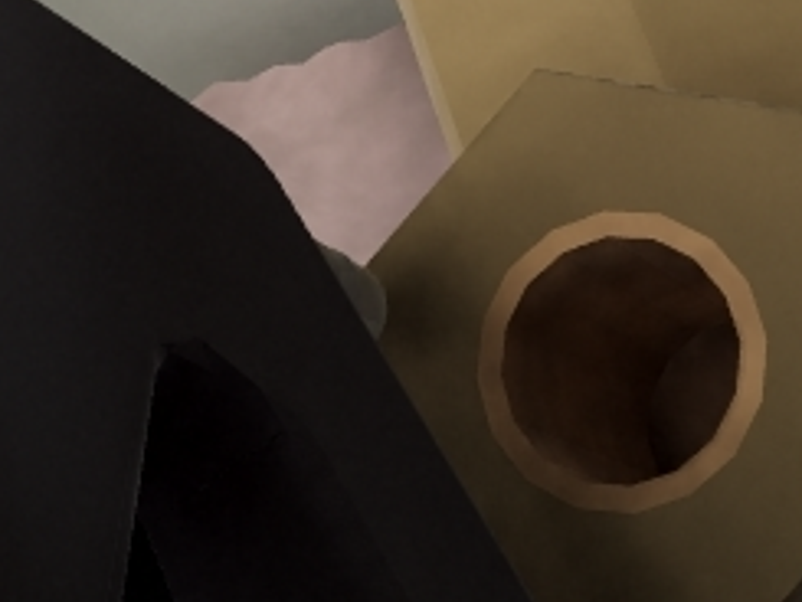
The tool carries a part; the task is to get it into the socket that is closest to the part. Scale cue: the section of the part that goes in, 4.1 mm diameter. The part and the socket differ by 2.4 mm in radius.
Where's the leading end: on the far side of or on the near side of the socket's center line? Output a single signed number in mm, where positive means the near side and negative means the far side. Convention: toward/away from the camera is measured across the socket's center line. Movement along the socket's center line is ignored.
-9.1
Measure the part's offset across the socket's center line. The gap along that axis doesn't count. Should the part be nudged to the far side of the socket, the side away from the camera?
No
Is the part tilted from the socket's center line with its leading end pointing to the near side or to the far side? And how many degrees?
Near side, 17 degrees
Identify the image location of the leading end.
(349, 317)
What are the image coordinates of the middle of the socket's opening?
(618, 359)
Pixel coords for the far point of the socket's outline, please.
(511, 311)
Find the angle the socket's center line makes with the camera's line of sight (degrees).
20 degrees
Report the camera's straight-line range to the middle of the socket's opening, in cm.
9.7 cm
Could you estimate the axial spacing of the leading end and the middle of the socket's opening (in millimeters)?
2.9 mm
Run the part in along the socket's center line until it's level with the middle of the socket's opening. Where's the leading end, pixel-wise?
(380, 330)
